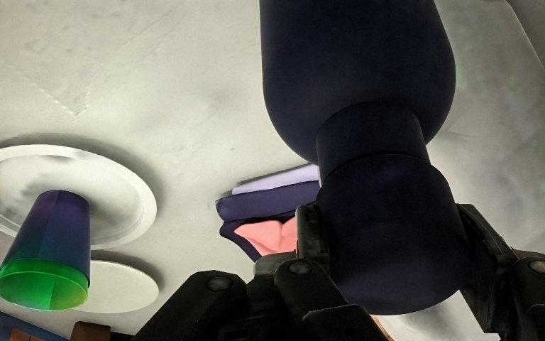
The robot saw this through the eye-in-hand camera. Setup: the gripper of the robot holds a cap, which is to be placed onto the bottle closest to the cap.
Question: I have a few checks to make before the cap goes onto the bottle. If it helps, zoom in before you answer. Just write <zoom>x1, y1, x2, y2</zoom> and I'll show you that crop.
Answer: <zoom>270, 110, 490, 330</zoom>
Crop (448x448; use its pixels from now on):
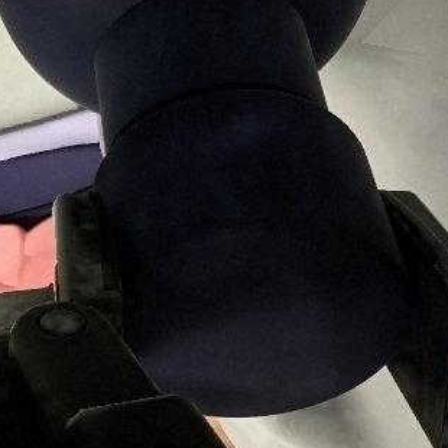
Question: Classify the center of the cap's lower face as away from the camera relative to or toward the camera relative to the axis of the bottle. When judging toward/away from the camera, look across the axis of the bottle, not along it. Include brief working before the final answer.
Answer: Leading end at (227, 190), bottle at (219, 155)
Gap along the axis ≈ 8.4 mm
Pushed straight on, it lands at (218, 147)
Its miss has a component of 8.2 px toward the camera
Scale that way ≈ 3.6 px/mm
Offset = 8.2 / 3.6 = 2.3 mm
=> Toward
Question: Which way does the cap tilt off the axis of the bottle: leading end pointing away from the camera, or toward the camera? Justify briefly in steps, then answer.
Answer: If it were straight, the cap would be seen about 57° from end-on
It's seen about 47° from end-on
Its tail end leans 57 - 47 = 10° toward the camera, so its leading end points away from the camera
=> Away
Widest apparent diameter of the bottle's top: 230 px
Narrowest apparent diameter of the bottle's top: 131 px
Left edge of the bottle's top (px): (107, 176)
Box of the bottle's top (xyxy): [106, 82, 334, 217]
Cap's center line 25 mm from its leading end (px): (253, 319)
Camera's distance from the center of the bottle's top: 18.1 cm
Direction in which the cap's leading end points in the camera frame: [0.00, -0.67, 0.74]
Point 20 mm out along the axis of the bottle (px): (240, 262)
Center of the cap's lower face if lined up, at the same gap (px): (227, 198)
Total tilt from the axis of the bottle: 10 deg
